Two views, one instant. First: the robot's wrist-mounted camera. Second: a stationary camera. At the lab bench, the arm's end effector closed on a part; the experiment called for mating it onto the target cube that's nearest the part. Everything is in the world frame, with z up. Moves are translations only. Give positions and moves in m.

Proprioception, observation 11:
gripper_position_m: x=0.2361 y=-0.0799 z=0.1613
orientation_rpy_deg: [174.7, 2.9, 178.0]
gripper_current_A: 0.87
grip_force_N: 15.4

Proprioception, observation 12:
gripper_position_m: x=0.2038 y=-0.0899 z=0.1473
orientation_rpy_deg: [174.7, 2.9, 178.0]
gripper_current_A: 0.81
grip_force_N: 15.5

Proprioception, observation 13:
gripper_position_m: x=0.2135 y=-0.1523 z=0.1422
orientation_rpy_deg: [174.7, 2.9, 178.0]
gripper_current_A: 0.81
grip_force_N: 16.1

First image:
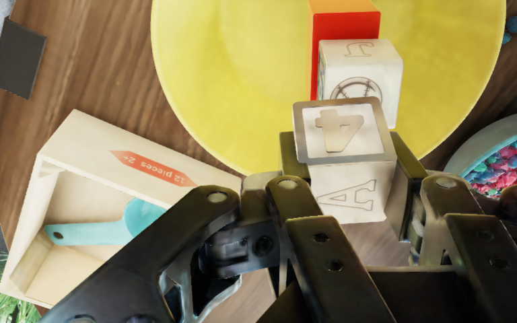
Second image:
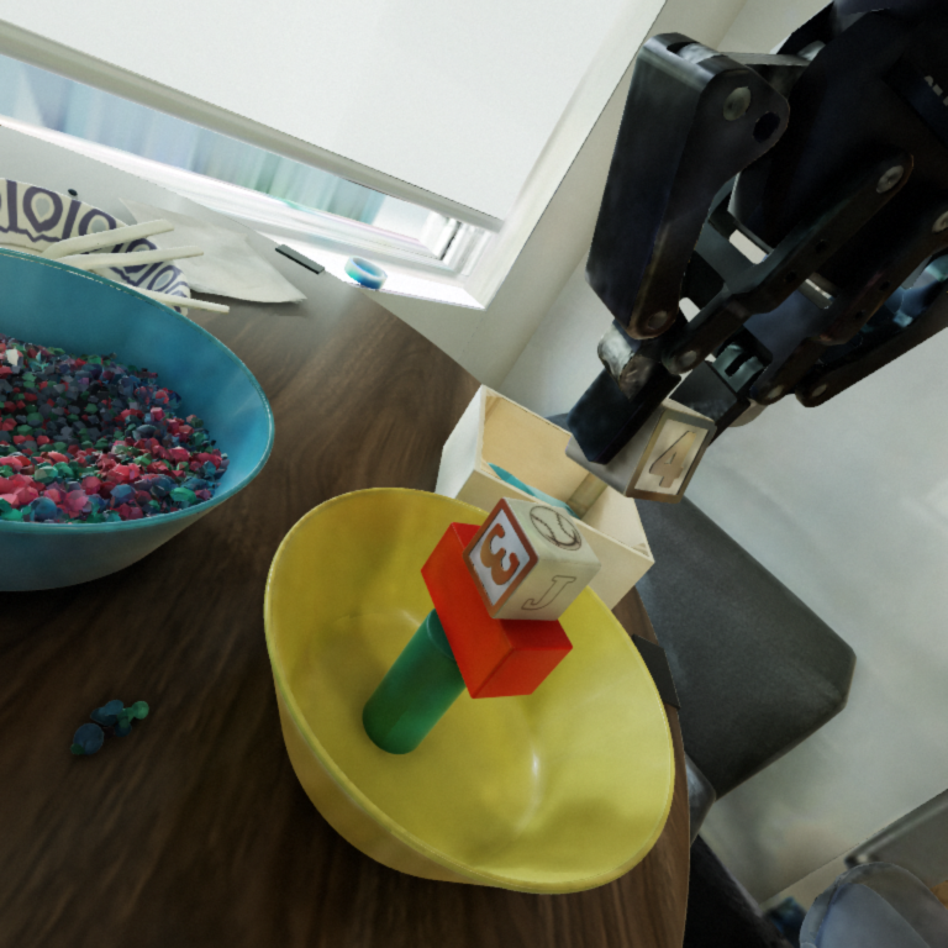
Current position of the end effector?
x=0.2135 y=-0.1523 z=0.1422
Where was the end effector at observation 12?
x=0.2038 y=-0.0899 z=0.1473
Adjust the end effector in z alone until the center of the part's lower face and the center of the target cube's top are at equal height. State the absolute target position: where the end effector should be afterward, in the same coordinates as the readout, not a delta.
x=0.2135 y=-0.1523 z=0.1176
